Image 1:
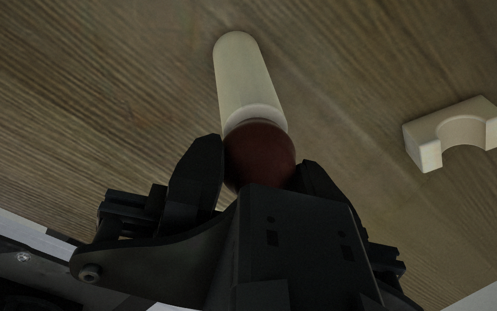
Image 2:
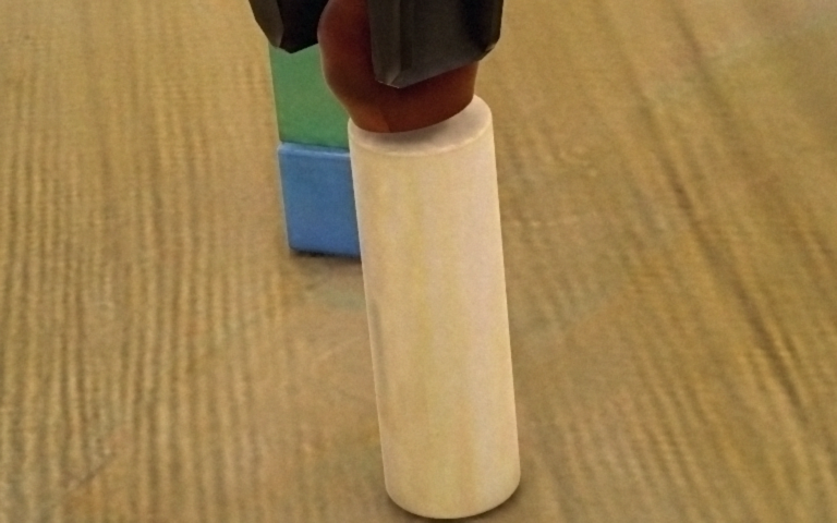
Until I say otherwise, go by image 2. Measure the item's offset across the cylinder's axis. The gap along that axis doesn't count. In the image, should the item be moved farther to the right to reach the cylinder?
Yes
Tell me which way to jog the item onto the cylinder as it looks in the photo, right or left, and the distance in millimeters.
Right, 1 millimeter
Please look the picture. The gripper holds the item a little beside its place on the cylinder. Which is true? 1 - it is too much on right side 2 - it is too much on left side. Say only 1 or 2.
2
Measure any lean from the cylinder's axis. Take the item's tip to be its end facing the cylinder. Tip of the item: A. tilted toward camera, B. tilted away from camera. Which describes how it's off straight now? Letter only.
A
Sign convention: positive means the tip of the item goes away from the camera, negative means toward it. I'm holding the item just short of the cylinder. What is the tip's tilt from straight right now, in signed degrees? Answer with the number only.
-4.1
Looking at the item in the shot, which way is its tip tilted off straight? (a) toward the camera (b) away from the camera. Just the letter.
a
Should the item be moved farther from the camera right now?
Yes
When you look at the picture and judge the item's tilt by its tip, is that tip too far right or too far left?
The tip is too far right.
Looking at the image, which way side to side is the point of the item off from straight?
Right
